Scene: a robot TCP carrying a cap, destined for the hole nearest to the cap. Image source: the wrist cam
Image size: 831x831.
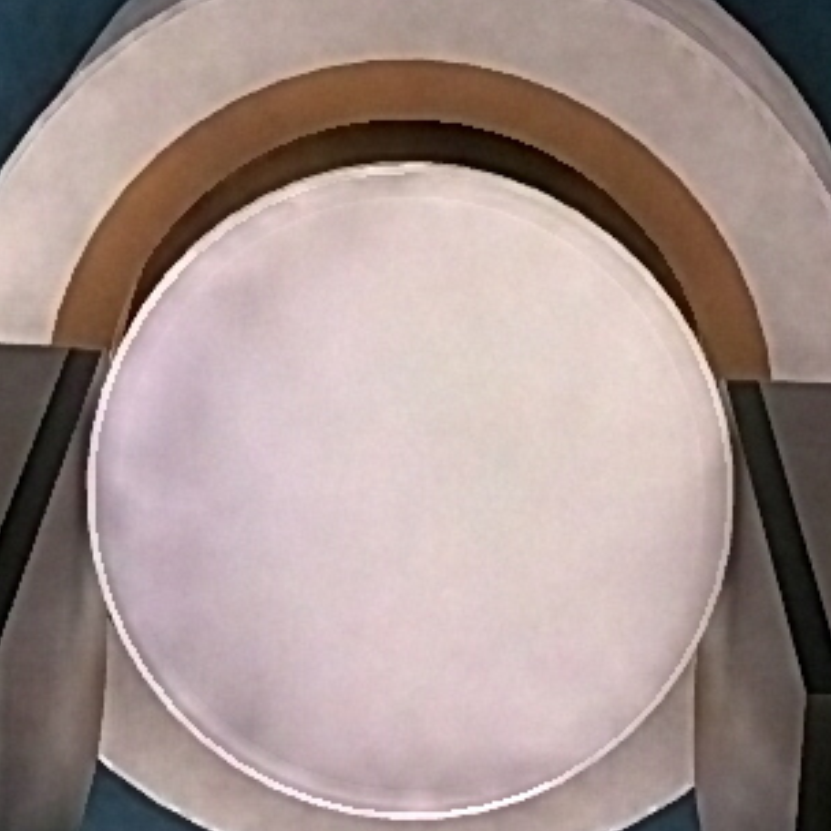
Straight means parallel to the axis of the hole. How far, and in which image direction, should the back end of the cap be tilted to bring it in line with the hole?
2° to the left
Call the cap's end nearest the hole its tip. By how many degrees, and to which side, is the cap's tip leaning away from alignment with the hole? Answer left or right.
2 degrees, left
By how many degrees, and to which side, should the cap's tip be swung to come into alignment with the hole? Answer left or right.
2 degrees, right
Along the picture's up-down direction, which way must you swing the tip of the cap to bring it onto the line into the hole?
Upward
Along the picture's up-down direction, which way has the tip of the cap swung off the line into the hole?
Downward
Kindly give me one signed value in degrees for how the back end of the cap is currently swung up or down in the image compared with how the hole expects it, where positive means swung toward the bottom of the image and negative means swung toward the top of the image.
-13°
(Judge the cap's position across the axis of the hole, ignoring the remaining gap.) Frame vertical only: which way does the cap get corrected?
Toward the bottom
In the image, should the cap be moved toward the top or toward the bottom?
Bottom
